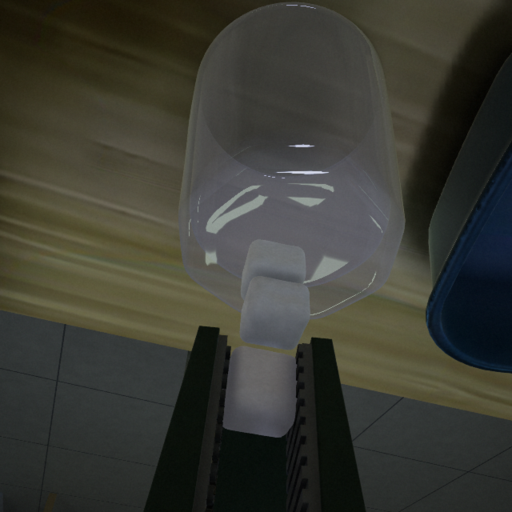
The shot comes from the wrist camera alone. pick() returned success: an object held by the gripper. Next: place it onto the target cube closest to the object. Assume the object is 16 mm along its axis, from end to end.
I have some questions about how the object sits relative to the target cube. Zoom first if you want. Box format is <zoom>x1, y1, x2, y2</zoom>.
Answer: <zoom>160, 200, 390, 430</zoom>
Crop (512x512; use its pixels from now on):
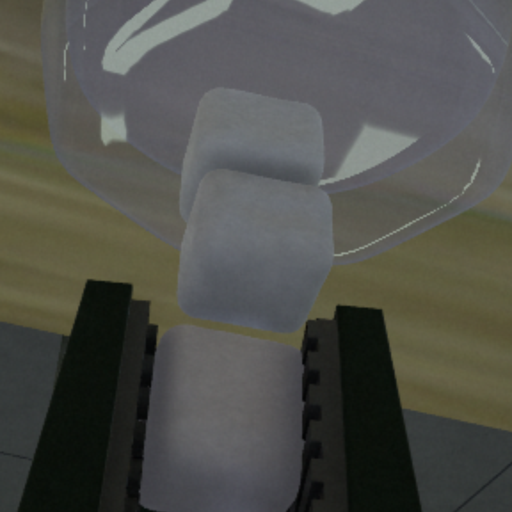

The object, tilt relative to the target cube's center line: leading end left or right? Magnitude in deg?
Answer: 1° right

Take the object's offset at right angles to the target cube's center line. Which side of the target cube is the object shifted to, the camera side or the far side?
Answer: The camera side, 2 mm.

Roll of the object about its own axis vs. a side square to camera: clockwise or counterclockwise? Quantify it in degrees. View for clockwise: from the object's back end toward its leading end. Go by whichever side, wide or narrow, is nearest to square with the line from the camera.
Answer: 12° clockwise

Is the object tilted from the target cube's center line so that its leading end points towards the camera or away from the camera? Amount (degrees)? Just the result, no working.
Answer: 0°

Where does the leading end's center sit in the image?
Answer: (226, 357)

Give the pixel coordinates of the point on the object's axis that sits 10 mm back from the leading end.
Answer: (221, 441)

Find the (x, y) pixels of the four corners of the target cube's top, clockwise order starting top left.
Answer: (203, 243), (334, 267), (297, 342), (176, 321)

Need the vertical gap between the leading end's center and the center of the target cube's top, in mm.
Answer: 10

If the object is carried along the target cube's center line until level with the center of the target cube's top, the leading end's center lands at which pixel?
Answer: (230, 282)

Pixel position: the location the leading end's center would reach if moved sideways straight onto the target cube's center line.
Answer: (250, 370)
